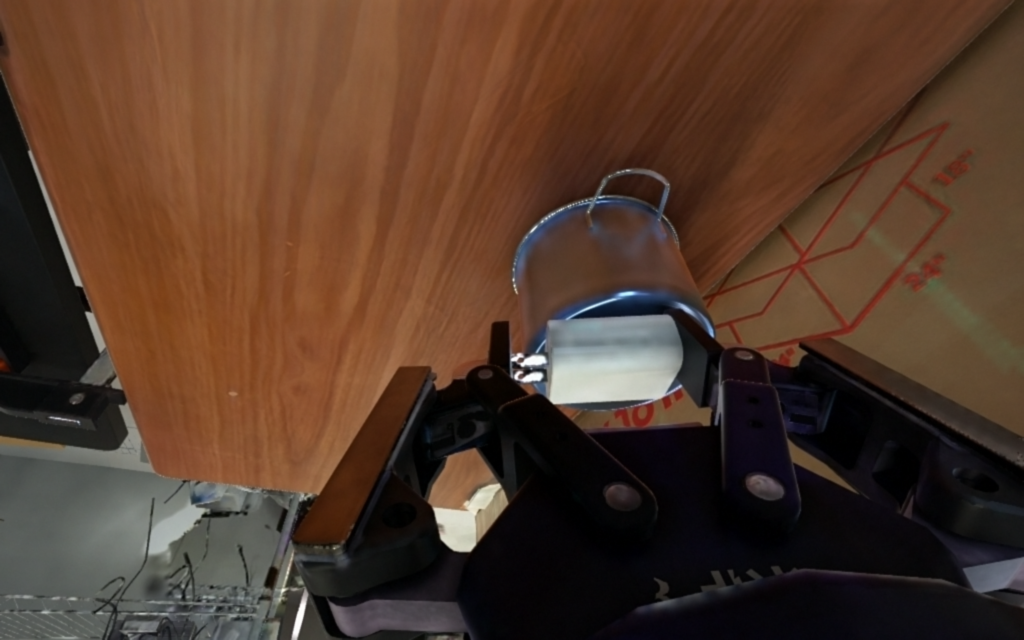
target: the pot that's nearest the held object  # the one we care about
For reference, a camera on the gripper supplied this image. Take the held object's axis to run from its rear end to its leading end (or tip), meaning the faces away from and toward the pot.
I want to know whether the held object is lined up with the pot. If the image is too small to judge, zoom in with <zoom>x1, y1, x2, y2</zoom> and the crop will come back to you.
<zoom>330, 40, 840, 550</zoom>
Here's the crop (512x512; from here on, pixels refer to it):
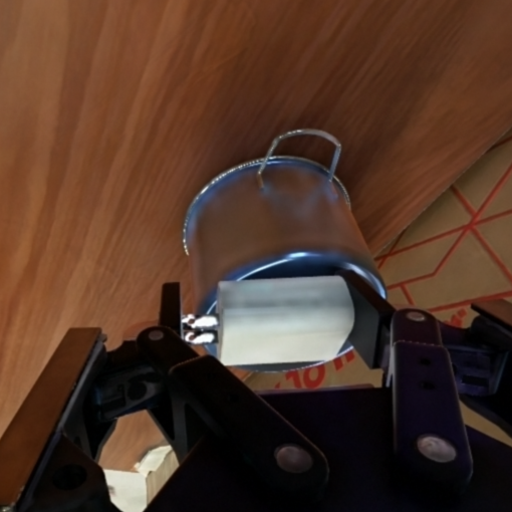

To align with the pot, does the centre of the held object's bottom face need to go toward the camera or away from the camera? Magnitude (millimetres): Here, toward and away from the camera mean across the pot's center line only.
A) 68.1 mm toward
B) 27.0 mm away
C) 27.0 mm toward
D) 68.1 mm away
B

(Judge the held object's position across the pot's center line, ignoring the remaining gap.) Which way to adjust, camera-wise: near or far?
Far.

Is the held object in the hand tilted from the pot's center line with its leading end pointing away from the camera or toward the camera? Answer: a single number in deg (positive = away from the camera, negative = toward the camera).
-6

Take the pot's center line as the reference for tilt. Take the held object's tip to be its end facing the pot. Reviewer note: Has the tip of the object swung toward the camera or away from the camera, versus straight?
The tip has swung 6° toward the camera.

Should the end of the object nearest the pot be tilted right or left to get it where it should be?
left

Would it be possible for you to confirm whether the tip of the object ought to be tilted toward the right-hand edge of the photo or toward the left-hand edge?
It ought to be tilted toward the left-hand edge.

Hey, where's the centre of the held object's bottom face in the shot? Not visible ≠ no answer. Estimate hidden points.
[272, 298]

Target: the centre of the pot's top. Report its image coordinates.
[292, 325]

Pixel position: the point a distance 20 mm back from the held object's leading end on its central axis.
[281, 340]

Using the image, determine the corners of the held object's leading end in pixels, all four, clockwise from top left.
[218, 278], [338, 272], [319, 315], [214, 320]

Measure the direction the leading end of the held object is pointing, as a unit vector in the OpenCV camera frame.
[-0.04, -0.80, 0.60]

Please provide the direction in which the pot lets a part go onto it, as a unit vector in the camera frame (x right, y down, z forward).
[-0.04, -0.73, 0.68]

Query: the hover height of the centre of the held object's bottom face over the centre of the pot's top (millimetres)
3.1 mm

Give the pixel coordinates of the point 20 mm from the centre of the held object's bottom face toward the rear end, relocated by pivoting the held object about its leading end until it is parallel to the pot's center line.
[282, 337]

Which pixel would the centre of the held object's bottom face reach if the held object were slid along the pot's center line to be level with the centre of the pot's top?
[271, 292]
